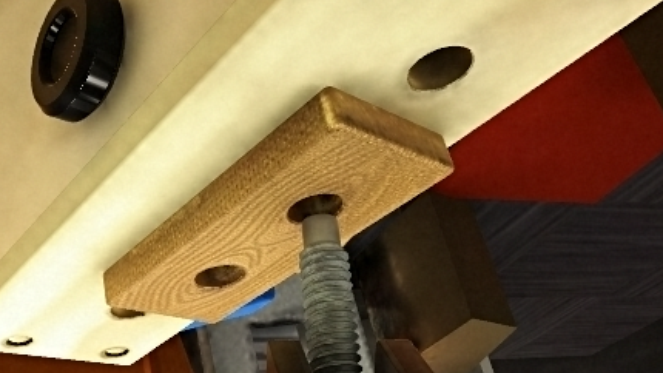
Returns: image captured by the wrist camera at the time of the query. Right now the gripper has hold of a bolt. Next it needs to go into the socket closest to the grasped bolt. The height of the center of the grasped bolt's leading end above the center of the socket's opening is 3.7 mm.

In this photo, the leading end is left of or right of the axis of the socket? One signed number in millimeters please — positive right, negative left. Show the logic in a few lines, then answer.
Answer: Leading end at (319, 221), socket at (315, 210)
Gap along the axis ≈ 3.7 mm
Pushed straight in, it lands at (315, 208)
Its miss has a component of 0.7 px right
Scale that way ≈ 4.32 px/mm
Offset = 0.7 / 4.32 = 0.2 mm
Answer: 0.2
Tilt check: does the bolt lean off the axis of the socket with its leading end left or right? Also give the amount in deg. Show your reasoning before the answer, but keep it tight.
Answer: Leading end at (319, 221)
30 mm back along its center line: (332, 342)
If it were straight, that would be at (352, 340)
The difference has a component of 19.3 px left
At about 4.73 px/mm, that's 19.3 / 4.73 = 4.1 mm
Its tail end leans asin(4.1 / 30) = 8° that way, so its leading end points right
Answer: 8° right
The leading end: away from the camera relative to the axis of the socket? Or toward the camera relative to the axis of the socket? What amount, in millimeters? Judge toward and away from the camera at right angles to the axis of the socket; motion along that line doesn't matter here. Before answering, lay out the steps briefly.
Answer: Leading end at (319, 221), socket at (315, 210)
Gap along the axis ≈ 3.7 mm
Pushed straight in, it lands at (315, 208)
Its miss has a component of 1.6 px toward the camera
Scale that way ≈ 2.05 px/mm
Offset = 1.6 / 2.05 = 0.8 mm
Answer: 0.8 mm toward
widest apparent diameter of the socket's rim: 57 px
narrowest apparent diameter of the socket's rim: 27 px
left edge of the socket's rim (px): (288, 217)
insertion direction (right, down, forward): [-0.14, -0.87, 0.47]
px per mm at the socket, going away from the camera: 2.0
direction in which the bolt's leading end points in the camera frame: [0.00, -0.89, 0.46]
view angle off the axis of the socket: 61°
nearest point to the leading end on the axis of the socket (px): (319, 223)
